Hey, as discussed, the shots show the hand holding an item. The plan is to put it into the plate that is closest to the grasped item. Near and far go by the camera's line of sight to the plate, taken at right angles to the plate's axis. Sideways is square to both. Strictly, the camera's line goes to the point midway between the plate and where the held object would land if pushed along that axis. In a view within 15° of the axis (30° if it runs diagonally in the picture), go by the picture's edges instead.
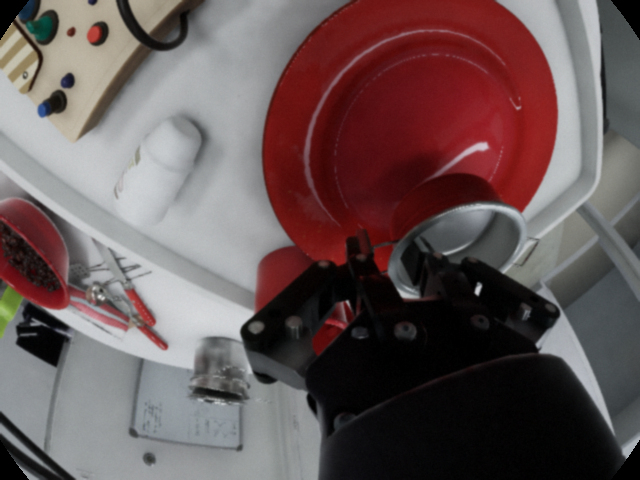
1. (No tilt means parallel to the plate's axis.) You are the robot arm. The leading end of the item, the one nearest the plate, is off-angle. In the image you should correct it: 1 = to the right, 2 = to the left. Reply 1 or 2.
2
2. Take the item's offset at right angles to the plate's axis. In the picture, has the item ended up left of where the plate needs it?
Yes
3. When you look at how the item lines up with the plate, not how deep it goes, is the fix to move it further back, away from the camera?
No
